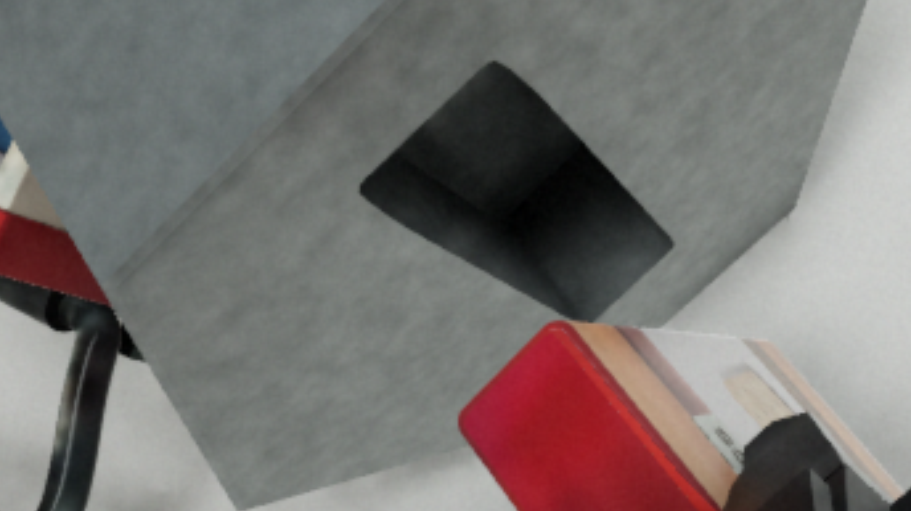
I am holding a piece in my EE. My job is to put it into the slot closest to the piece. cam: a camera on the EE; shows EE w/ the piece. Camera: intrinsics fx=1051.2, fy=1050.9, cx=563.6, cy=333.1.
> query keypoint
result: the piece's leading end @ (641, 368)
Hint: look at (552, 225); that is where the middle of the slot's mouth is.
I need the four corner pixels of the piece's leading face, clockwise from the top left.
(551, 309), (767, 334), (694, 403), (445, 419)
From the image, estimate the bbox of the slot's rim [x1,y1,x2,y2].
[348, 50, 680, 328]
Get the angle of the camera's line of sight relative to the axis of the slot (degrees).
63
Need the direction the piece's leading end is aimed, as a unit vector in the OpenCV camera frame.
[-0.59, -0.73, 0.34]
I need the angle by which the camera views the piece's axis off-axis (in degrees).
74
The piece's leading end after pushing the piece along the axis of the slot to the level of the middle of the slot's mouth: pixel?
(531, 236)
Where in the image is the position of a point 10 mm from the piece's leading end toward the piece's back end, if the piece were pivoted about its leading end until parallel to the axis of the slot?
(687, 424)
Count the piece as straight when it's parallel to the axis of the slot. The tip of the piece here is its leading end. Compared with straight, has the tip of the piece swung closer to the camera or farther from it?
closer
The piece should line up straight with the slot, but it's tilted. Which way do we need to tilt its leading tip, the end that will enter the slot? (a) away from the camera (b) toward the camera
a
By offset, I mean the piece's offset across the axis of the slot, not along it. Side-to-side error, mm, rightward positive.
-3.3 mm
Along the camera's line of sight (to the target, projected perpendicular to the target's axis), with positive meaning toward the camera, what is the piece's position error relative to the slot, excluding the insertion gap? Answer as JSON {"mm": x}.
{"mm": 1.4}
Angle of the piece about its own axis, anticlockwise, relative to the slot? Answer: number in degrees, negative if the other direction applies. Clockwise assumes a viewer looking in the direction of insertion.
+11
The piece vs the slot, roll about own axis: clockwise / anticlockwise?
anticlockwise
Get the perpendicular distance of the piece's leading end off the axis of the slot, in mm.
3.6
